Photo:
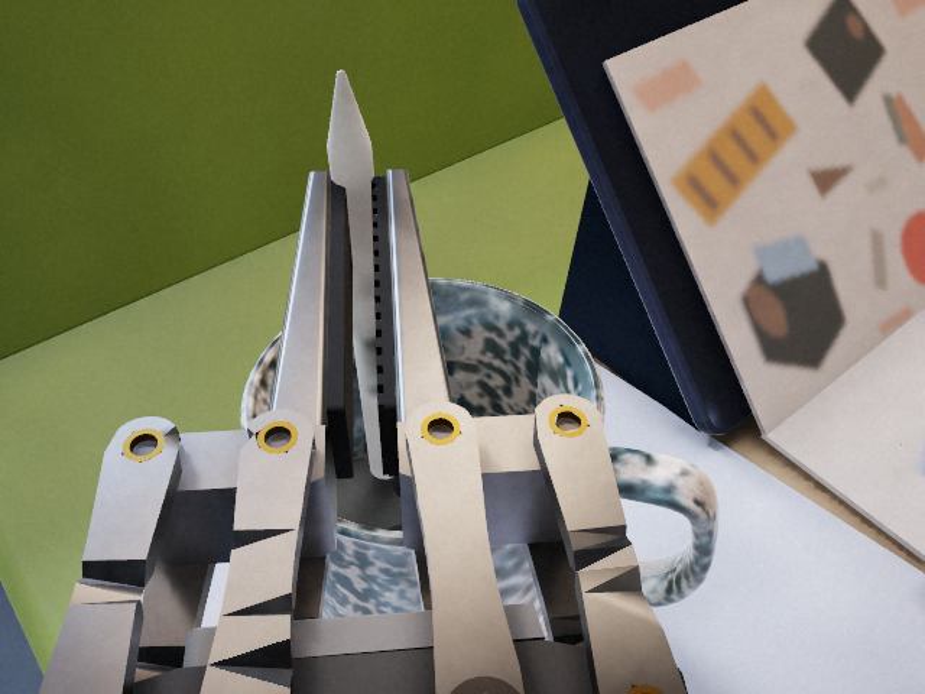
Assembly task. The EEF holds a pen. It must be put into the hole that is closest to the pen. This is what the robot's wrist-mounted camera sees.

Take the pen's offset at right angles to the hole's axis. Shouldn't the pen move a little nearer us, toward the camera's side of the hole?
Yes
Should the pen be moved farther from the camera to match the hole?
No
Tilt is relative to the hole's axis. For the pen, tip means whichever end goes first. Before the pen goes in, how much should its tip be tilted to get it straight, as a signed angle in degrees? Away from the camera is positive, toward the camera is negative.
-4°
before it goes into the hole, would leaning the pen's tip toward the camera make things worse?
no
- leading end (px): (385, 470)
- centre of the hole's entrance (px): (415, 483)
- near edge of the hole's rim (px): (417, 501)
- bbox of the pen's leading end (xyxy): [371, 459, 399, 481]
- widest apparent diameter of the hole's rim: 46 px
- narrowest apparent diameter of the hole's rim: 36 px
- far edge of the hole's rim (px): (413, 465)
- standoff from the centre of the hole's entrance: 2.0 mm
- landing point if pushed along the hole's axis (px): (386, 474)
